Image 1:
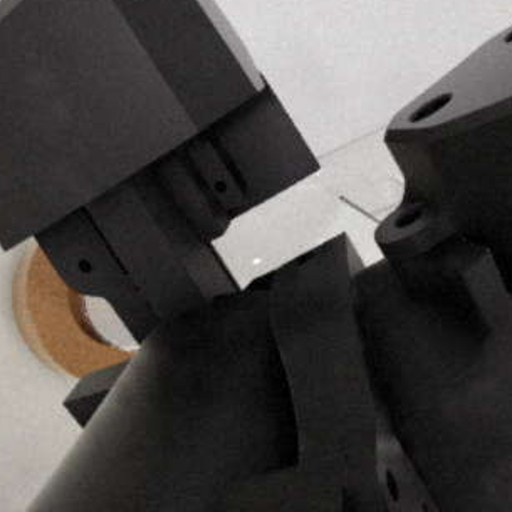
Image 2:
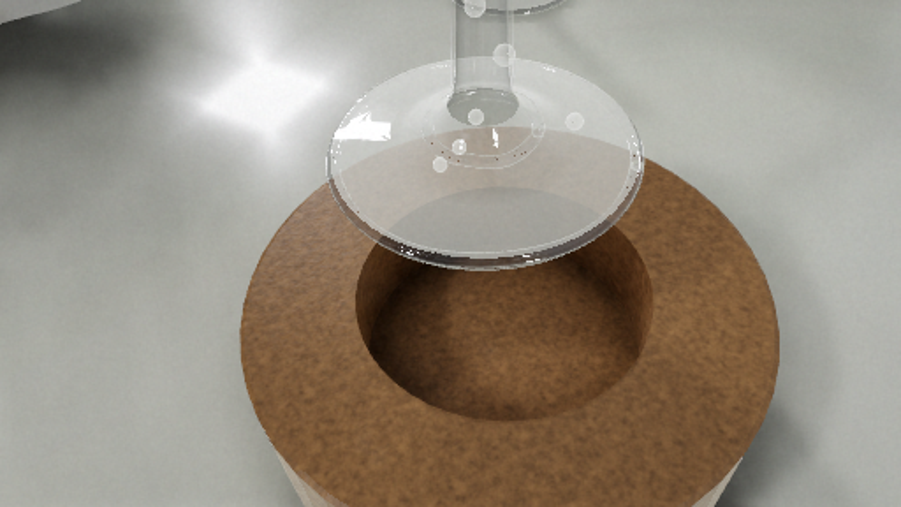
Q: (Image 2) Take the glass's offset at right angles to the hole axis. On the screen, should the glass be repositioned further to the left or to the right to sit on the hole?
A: It should be repositioned further to the right.
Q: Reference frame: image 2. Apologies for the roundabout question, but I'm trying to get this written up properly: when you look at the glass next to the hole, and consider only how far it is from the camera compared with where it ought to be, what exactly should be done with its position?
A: Move it closer to the camera
